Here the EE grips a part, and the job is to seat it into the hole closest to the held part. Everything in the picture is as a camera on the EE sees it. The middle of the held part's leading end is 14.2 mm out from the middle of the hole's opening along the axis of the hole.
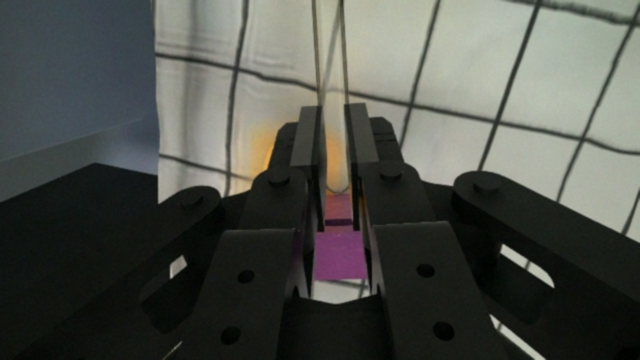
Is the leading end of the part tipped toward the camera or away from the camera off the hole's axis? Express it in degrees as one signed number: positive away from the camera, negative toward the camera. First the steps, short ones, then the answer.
If it were straight, the part would be seen about 69° from end-on
It's seen about 64° from end-on
Its tail end leans 69 - 64 = 5° toward the camera, so its leading end points away from the camera
Final answer: 5
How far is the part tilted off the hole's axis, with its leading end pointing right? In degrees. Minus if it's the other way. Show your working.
Leading end at [338, 193]
50 mm back along its center line: [330, 47]
If it were straight, that would be at [331, 47]
The difference has a component of 0.8 px left
At about 3.18 px/mm, that's 0.8 / 3.18 = 0.3 mm
Its tail end leans asin(0.3 / 50) = 0° that way
Final answer: 0
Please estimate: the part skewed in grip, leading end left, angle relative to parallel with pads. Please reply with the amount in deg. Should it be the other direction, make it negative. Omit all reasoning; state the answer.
0
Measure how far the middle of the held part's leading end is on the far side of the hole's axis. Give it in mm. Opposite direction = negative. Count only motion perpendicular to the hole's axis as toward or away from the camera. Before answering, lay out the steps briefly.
Leading end at [338, 193], hole at [339, 222]
Gap along the axis ≈ 14.2 mm
Pushed straight in, it lands at [340, 228]
Its miss has a component of 6.0 px toward the camera
Scale that way ≈ 1.15 px/mm
Offset = 6.0 / 1.15 = 5.2 mm
Final answer: -5.2
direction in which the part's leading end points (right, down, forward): [0.07, 0.92, 0.40]
